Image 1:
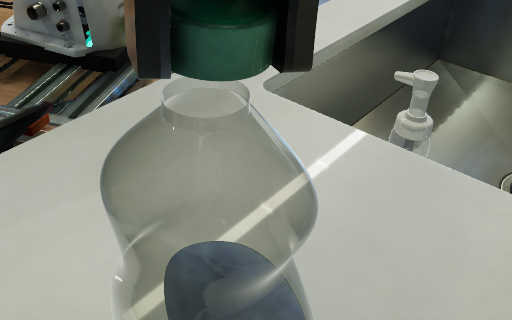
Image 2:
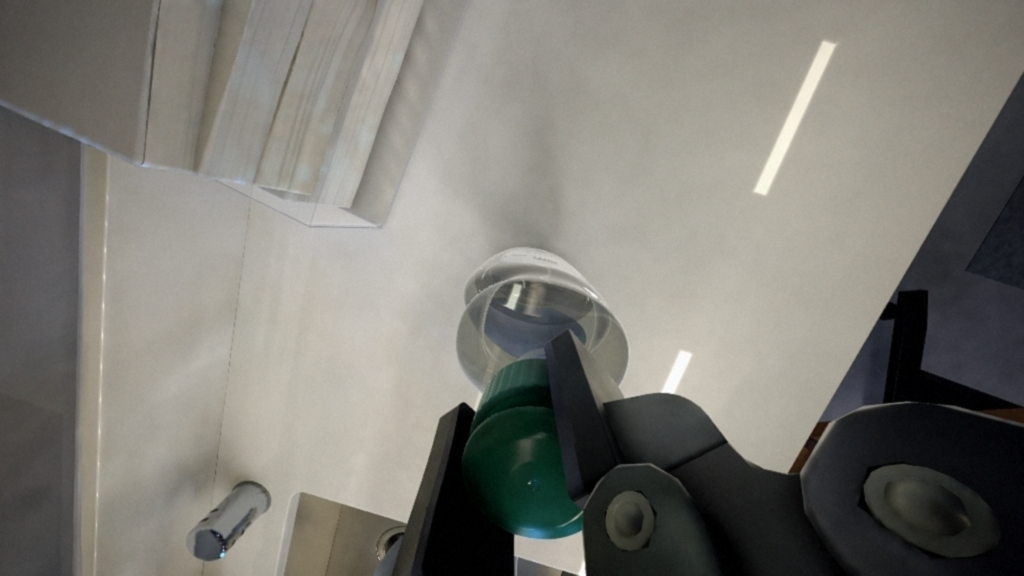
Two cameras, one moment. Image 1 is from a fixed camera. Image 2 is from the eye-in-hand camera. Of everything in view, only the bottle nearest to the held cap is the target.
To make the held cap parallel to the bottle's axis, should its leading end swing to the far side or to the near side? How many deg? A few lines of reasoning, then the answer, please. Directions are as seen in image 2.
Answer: If it were straight, the held cap would be seen about 33° from end-on
It's seen about 34° from end-on
Its rear end leans 34 - 33 = 1° to the far side, so its leading end points to the near side
Answer: 1° to the far side
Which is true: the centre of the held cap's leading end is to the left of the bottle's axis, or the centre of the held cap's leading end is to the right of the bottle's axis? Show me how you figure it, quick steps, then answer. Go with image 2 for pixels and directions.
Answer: Leading end at [538, 412], bottle at [545, 383]
Gap along the axis ≈ 17.4 mm
Pushed straight on, it lands at [536, 379]
Its miss has a component of 8.1 px left
Scale that way ≈ 3.29 px/mm
Offset = 8.1 / 3.29 = 2.5 mm
Answer: Left
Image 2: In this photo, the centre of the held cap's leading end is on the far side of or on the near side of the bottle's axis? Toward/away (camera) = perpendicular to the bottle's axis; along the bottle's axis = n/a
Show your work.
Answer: Image 2: leading end at [538, 412], bottle at [545, 383]
Image 1: leading end at [211, 52], bottle at [206, 108]
Let g be the gap along the axis, d the offset away from image 2's camera, and s the offset to the right in image 2
s ≈ -2.5 mm
In image 2 it looks 6.7 mm out along the axis: 0.48 g + 0.88 d + 0.02 s = 6.7
In image 1 it looks 13.7 mm out along the axis: 0.86 g + 0.48 d + 0.18 s = 13.7
Solving: g = 17.5 mm, d = -1.9 mm
Answer: Near side
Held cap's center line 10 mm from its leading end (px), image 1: [214, 12]
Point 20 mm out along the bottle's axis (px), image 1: [204, 37]
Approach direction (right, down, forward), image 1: [-0.04, 0.81, 0.59]
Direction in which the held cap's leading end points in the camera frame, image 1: [-0.11, 0.80, 0.59]
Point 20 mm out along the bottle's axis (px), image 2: [550, 425]
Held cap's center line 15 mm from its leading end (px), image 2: [536, 457]
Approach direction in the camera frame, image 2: [0.05, -0.20, 0.98]
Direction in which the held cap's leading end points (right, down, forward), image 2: [0.12, -0.22, 0.97]
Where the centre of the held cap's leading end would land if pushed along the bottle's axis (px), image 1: [212, 113]
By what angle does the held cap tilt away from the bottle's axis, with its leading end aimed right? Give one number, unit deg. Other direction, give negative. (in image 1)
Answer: -4
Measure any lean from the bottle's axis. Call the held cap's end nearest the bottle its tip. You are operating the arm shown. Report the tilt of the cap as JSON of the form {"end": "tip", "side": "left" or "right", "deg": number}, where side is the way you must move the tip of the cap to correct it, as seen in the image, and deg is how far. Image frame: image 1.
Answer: {"end": "tip", "side": "right", "deg": 4}
